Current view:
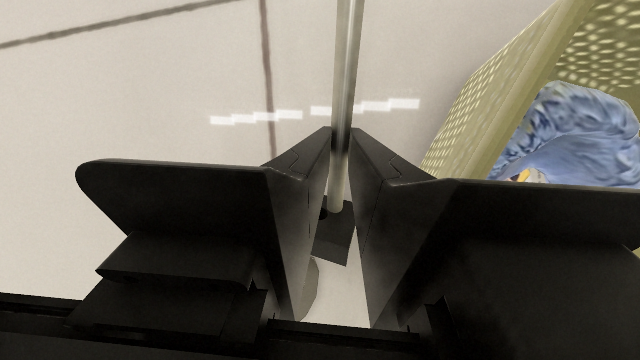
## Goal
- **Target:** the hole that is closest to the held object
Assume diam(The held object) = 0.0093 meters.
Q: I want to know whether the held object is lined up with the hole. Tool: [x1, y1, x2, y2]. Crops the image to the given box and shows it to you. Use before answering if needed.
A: [290, 140, 390, 240]
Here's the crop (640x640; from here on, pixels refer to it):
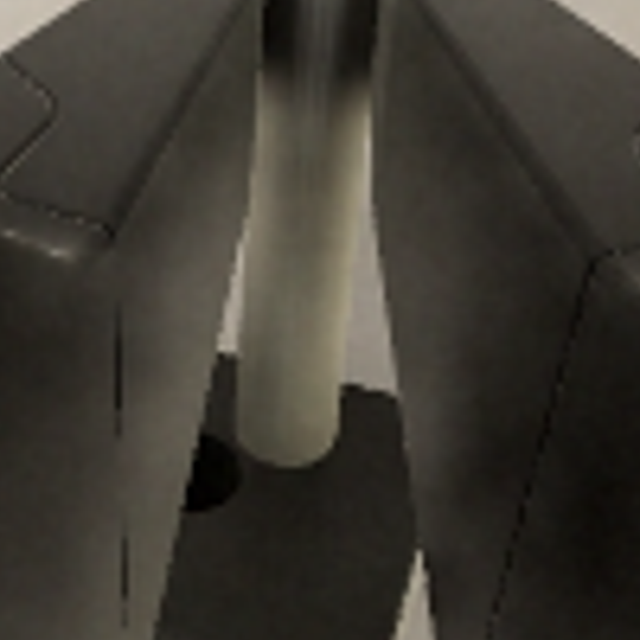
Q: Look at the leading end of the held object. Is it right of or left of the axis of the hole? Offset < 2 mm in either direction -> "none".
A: right
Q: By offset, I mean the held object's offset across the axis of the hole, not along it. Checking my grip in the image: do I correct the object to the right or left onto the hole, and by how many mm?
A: Left, 9 mm
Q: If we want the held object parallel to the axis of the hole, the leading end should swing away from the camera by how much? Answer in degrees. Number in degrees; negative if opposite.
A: 6
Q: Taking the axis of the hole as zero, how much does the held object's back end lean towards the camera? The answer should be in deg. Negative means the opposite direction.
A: -6
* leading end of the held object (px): [284, 438]
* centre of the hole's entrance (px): [187, 470]
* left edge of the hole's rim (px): [132, 468]
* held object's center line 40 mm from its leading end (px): [316, 33]
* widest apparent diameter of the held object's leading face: 100 px
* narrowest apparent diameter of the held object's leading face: 65 px
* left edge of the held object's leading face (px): [233, 435]
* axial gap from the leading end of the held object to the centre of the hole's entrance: 5 mm
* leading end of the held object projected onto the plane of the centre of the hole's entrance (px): [281, 477]
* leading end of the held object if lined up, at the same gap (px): [187, 431]
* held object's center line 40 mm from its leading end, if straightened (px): [311, 59]
